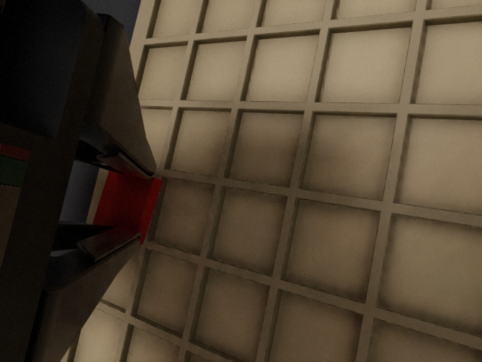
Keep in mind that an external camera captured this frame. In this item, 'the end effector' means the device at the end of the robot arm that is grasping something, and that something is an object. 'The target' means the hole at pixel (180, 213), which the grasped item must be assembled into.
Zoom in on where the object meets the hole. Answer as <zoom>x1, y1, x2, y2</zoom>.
<zoom>60, 110, 250, 300</zoom>
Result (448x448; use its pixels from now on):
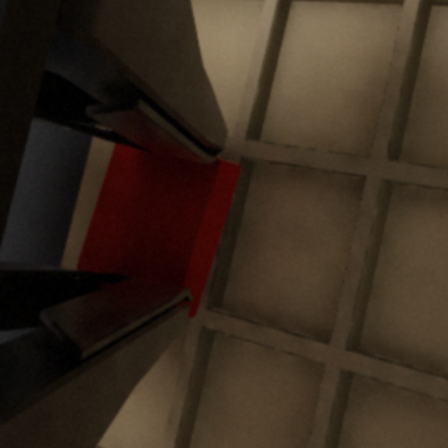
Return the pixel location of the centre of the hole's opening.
[283, 245]
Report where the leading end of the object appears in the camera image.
[168, 221]
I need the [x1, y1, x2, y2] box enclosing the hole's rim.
[206, 156, 365, 344]
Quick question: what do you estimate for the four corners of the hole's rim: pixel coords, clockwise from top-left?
[241, 156], [365, 177], [329, 344], [206, 308]
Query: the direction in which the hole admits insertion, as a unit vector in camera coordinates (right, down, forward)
[0.50, 0.19, 0.85]
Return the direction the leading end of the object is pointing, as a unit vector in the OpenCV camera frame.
[0.51, 0.18, 0.84]
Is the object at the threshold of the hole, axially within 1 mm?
no
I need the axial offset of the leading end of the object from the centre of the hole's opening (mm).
9.7
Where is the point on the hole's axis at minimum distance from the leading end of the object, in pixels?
[243, 238]
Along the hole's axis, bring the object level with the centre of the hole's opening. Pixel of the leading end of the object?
[209, 229]
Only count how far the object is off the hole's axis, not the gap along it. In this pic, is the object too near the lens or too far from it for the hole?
Too far
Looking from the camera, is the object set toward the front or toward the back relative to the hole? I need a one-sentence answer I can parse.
It is set toward the back.
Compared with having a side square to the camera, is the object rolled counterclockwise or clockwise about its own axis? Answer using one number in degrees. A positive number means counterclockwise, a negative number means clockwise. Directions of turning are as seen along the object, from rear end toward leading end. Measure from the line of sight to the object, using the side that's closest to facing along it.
-8
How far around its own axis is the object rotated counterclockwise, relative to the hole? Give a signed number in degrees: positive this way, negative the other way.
-6
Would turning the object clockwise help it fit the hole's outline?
No.
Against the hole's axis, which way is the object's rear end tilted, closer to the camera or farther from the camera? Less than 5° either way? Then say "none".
none
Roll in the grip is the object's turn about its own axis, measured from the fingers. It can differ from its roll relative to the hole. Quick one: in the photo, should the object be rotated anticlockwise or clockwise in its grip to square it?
It should be rotated anticlockwise in its grip.
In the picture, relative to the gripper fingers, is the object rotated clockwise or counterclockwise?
It's rotated clockwise.
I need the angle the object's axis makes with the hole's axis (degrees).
1
